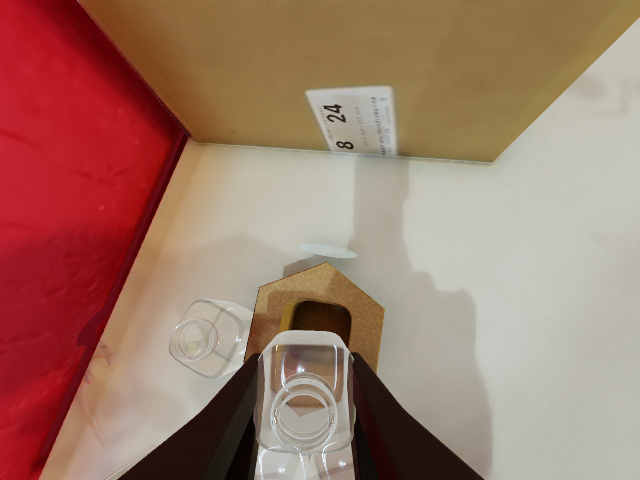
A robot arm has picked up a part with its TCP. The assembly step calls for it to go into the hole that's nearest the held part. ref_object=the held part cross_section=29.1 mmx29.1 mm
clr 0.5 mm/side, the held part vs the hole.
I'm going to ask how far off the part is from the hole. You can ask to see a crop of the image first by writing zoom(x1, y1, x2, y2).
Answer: zoom(180, 200, 460, 480)
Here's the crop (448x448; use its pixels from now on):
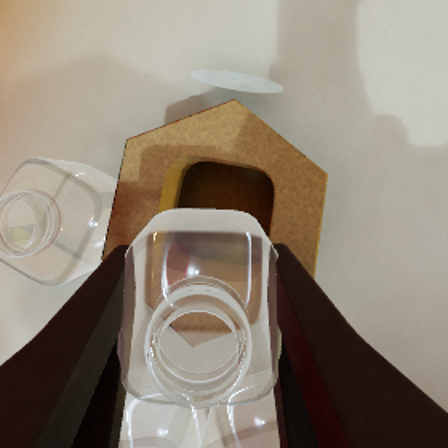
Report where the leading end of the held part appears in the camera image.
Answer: (203, 267)
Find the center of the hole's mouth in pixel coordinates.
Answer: (214, 217)
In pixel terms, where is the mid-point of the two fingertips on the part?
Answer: (201, 268)
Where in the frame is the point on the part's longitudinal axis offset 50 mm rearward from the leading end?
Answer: (199, 334)
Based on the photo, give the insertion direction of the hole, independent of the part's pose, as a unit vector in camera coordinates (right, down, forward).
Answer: [0.08, 0.23, 0.97]
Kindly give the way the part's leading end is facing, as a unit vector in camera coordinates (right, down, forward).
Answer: [-0.02, 0.16, 0.99]
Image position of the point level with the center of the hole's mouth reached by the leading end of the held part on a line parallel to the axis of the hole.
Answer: (205, 264)
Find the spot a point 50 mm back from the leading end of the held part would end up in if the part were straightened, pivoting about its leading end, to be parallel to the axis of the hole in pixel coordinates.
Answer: (166, 311)
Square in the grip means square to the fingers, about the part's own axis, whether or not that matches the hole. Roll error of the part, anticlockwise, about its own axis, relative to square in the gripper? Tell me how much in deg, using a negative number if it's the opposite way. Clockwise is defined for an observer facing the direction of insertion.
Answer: -1
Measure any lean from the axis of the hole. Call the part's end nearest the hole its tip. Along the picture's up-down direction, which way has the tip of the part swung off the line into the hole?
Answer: Upward
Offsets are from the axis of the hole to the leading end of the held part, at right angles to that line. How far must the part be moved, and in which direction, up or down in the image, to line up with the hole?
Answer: 11.9 mm up
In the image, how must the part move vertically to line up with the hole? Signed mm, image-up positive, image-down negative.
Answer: +11.9 mm
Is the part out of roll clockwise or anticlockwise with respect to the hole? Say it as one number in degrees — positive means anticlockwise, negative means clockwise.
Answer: 8
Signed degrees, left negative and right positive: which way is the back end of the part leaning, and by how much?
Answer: +6°
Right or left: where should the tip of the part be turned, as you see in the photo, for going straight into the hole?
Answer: right
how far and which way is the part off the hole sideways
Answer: 2.1 mm left
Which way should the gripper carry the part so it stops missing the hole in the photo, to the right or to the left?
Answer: It should carry it to the right.
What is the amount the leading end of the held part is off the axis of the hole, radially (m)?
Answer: 0.0121 m
